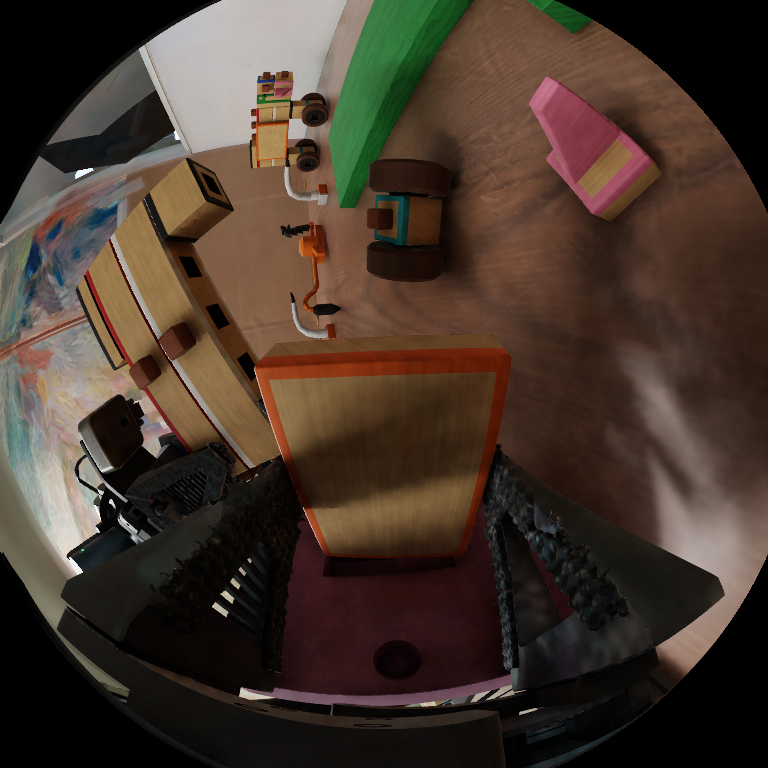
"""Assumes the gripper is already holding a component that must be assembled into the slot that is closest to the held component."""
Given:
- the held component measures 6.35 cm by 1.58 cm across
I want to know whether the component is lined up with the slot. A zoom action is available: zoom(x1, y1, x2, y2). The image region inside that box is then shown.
zoom(190, 310, 550, 670)
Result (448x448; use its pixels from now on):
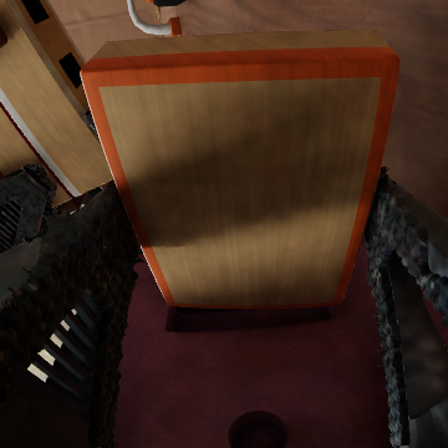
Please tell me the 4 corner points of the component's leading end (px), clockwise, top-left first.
(173, 272), (337, 270), (342, 305), (166, 306)
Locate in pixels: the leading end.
(254, 291)
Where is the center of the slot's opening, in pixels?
(249, 311)
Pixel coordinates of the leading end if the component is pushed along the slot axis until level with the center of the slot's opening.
(256, 311)
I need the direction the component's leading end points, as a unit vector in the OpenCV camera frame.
[0.06, 0.87, 0.49]
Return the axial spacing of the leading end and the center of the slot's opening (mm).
12.3
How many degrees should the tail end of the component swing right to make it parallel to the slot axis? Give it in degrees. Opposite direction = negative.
-1
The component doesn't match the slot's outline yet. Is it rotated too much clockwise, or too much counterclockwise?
It's rotated too much clockwise.
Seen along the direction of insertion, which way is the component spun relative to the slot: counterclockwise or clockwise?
It's spun clockwise.
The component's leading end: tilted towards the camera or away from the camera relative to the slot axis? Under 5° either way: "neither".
away
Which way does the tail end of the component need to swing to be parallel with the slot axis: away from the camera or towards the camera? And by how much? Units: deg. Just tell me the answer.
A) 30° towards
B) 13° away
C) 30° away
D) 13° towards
B
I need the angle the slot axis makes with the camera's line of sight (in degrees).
38
